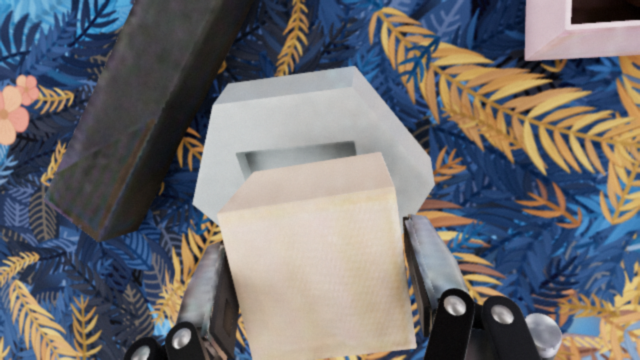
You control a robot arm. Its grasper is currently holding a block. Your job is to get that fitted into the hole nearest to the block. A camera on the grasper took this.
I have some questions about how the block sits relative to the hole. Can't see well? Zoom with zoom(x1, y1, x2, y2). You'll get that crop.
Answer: zoom(170, 20, 510, 360)
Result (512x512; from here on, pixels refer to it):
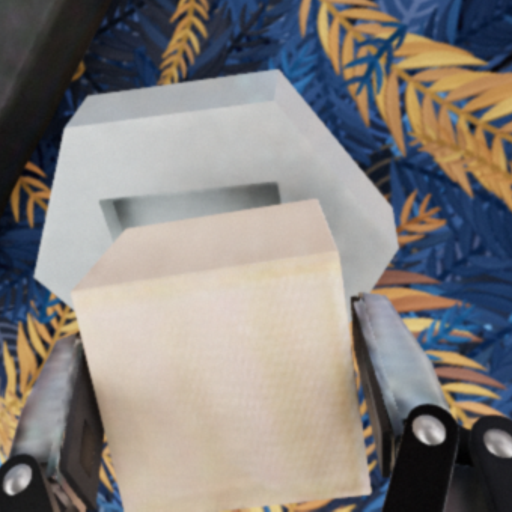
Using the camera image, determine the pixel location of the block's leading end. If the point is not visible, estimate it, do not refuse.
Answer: [236, 305]
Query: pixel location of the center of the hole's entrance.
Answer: [204, 264]
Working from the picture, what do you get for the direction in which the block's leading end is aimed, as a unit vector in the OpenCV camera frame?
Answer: [0.06, -0.26, 0.96]
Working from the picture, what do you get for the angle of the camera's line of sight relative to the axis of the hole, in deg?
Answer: 39 degrees
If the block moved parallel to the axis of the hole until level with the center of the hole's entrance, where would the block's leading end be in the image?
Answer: [244, 256]
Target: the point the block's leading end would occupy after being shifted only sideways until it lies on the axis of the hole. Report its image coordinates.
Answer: [192, 314]
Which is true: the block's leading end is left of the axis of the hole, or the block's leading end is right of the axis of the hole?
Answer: right
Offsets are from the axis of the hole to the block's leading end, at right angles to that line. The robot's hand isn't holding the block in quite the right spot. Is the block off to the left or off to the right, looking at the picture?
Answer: It's off to the right.
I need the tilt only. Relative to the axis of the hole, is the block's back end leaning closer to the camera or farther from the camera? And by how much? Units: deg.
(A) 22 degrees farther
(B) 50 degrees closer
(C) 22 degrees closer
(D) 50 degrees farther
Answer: C
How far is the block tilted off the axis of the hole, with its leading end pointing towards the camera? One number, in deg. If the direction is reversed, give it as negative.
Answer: -22
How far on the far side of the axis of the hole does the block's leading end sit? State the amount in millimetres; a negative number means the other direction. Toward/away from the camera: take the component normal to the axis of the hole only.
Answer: -7
